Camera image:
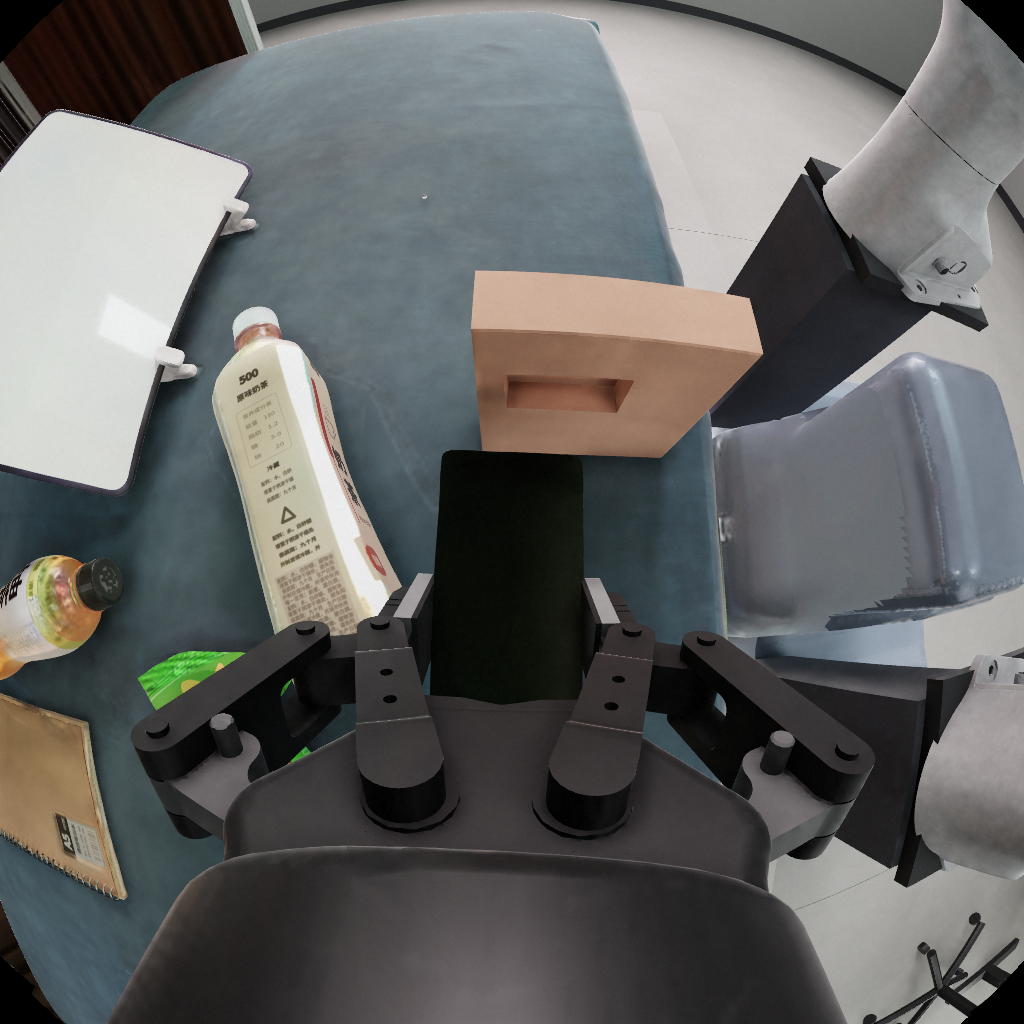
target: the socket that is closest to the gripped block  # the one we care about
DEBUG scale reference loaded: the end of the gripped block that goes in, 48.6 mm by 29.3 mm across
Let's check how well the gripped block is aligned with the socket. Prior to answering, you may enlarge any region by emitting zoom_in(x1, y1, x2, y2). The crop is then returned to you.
zoom_in(270, 300, 740, 770)
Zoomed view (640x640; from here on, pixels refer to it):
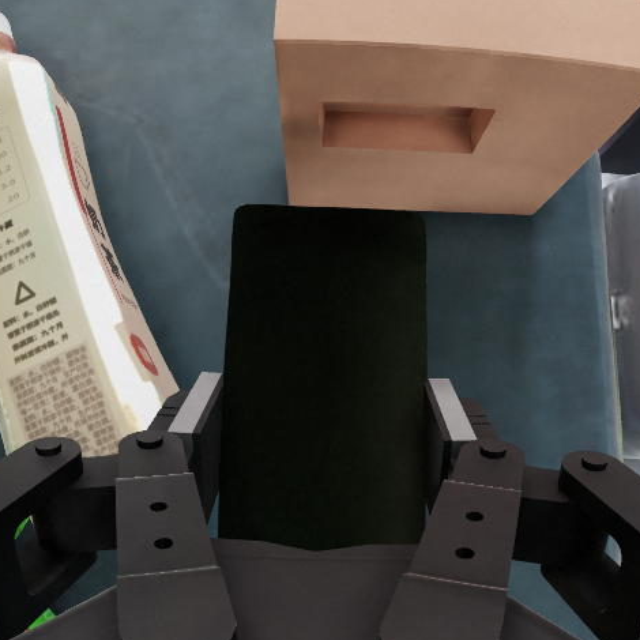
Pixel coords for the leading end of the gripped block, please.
[327, 224]
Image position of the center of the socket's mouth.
[401, 128]
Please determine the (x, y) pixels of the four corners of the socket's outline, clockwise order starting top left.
[317, 100], [497, 109], [472, 153], [316, 147]
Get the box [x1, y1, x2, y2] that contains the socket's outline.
[316, 100, 497, 153]
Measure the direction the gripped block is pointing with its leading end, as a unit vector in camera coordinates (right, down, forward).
[0.03, -0.97, 0.25]
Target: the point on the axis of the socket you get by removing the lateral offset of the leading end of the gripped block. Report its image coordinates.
[403, 233]
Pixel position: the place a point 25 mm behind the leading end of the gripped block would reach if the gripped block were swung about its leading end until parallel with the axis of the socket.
[325, 316]
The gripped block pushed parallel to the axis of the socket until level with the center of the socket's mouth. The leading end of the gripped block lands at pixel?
[329, 116]
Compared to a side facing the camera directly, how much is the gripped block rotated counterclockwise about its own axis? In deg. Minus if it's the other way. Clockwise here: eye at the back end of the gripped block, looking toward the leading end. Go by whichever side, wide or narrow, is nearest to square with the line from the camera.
-4
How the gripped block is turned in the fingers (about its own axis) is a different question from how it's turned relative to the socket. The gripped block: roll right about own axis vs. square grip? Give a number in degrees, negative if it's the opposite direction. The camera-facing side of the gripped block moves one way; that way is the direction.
5
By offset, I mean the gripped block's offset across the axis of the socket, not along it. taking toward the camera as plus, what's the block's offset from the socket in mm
+7.8 mm
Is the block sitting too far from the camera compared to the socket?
No
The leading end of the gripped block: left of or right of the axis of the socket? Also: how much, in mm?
21.0 mm left
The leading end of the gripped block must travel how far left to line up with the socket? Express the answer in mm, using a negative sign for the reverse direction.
-21.0
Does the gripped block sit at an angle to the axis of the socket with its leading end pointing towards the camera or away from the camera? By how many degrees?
2° away
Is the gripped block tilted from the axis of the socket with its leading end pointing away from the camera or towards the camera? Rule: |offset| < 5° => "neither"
neither
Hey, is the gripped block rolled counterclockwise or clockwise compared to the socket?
clockwise
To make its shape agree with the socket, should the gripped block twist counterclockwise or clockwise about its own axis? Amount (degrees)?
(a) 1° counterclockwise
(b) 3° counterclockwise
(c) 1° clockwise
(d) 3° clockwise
b
